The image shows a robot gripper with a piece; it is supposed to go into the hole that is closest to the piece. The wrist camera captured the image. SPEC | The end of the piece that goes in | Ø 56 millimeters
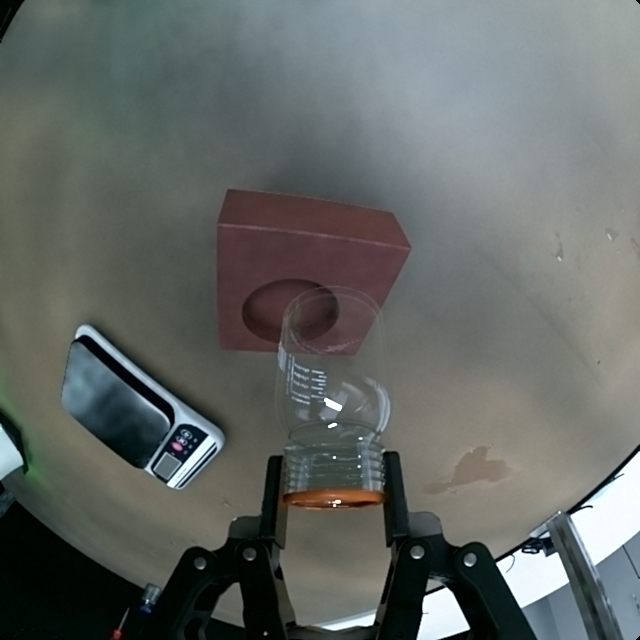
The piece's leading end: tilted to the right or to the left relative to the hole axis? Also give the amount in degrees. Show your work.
Leading end at x=332, y=318
50 mm back along its center line: x=333, y=398
If it were straight, that would be at x=346, y=398
The difference has a component of 12.2 px to the left
At about 2.1 px/mm, that's 12.2 / 2.1 = 5.8 mm
Its tail end leans asin(5.8 / 50) = 7° that way, so its leading end points to the right
Final answer: Right, 7 degrees
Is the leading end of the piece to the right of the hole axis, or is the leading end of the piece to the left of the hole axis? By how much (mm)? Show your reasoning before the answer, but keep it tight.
Leading end at x=332, y=318, hole at x=290, y=315
Gap along the axis ≈ 5.2 mm
Pushed straight in, it lands at x=331, y=311
Its miss has a component of 41.0 px to the right
Scale that way ≈ 1.73 px/mm
Offset = 41.0 / 1.73 = 23.7 mm
Final answer: Right, 23.7 mm
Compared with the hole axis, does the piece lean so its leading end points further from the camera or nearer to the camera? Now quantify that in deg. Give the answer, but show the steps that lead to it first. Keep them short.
Leading end at x=332, y=318
50 mm back along its center line: x=333, y=398
If it were straight, that would be at x=346, y=398
The difference has a component of 0.6 px nearer to the camera
At about 0.88 px/mm, that's 0.6 / 0.88 = 0.7 mm
Its tail end leans asin(0.7 / 50) = 1° that way, so its leading end points further from the camera
Final answer: Further, 1 degree
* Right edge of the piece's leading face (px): x=379, y=317
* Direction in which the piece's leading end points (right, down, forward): [0.01, -0.76, 0.65]
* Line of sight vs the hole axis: 49 degrees
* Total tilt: 7 degrees
